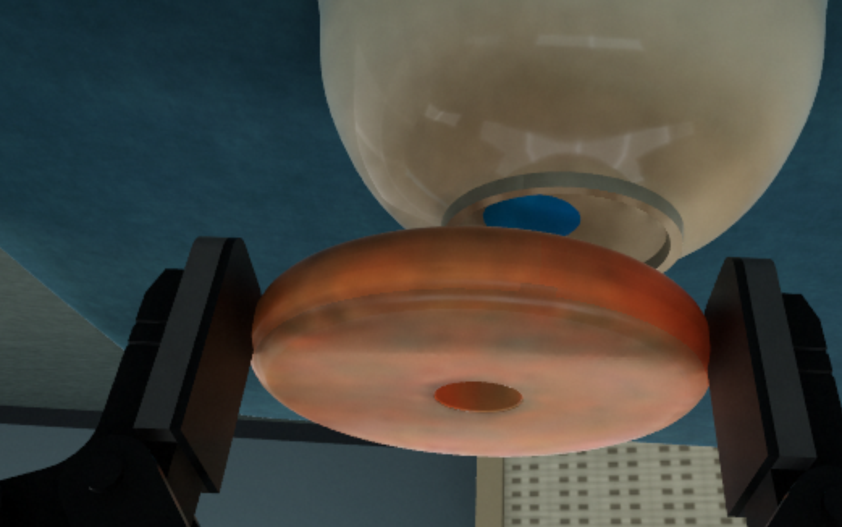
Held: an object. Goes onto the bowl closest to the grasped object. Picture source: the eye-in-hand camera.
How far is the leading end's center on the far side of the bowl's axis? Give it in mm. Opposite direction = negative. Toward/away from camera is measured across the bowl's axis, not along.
-1

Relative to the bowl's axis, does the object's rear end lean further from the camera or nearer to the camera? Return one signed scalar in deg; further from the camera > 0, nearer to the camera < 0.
-3.6

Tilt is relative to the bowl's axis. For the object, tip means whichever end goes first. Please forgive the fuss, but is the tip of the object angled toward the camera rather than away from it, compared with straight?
No

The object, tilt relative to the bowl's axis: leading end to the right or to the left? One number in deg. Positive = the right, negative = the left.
-1.0

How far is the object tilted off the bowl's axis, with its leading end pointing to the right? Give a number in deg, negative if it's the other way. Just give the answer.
-1.0

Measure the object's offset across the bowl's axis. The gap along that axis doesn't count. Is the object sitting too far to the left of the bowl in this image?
Yes

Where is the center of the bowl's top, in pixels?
(560, 248)

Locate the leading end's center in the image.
(481, 333)

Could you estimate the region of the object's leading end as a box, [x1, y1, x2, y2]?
[265, 219, 701, 405]

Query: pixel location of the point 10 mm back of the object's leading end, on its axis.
(479, 379)

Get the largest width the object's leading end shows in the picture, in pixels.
436 px

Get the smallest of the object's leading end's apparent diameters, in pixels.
185 px

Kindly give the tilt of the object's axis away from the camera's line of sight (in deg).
65.6 degrees

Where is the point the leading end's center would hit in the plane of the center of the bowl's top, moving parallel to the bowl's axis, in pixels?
(487, 244)

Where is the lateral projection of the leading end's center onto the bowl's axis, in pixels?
(558, 338)

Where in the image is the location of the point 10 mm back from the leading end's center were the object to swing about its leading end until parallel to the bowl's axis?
(478, 380)
